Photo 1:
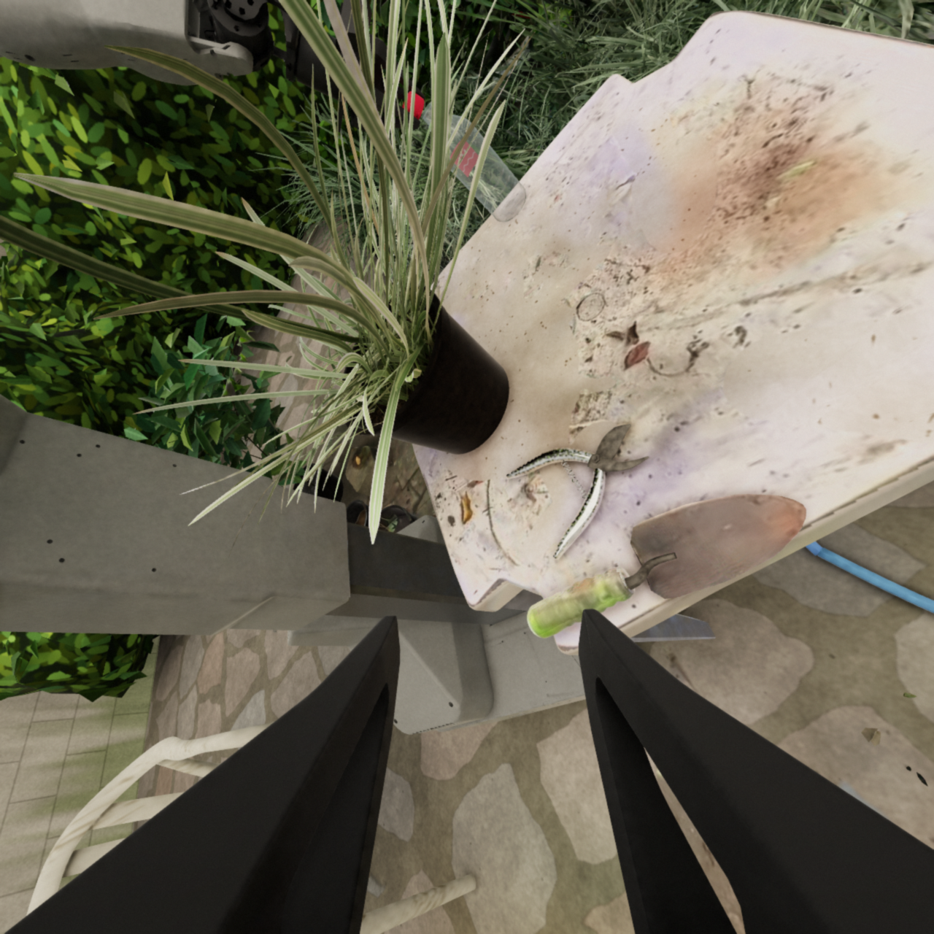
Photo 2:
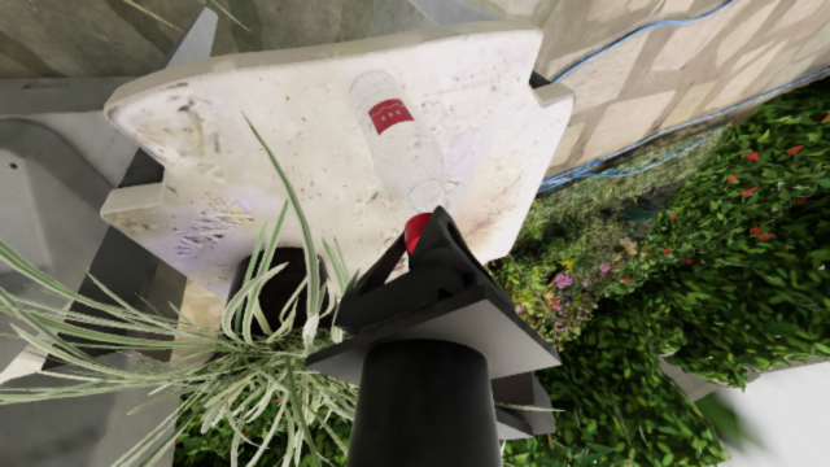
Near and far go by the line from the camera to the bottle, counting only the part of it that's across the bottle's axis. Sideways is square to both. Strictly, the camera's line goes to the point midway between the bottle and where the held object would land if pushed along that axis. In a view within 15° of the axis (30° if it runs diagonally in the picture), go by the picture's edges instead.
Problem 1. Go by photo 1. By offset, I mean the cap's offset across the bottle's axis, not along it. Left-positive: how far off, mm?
10.9 mm
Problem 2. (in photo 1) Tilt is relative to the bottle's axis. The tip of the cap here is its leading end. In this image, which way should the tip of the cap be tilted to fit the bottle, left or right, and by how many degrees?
Left, 13 degrees
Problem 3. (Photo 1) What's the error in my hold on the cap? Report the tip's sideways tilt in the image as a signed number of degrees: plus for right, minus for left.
13°
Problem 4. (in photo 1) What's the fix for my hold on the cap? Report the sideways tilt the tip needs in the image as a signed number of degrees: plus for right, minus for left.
-13°
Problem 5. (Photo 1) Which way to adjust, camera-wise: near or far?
Far.
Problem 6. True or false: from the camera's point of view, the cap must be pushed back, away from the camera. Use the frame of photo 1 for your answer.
True
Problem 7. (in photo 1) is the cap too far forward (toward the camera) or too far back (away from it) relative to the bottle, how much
too far forward, 4.6 mm
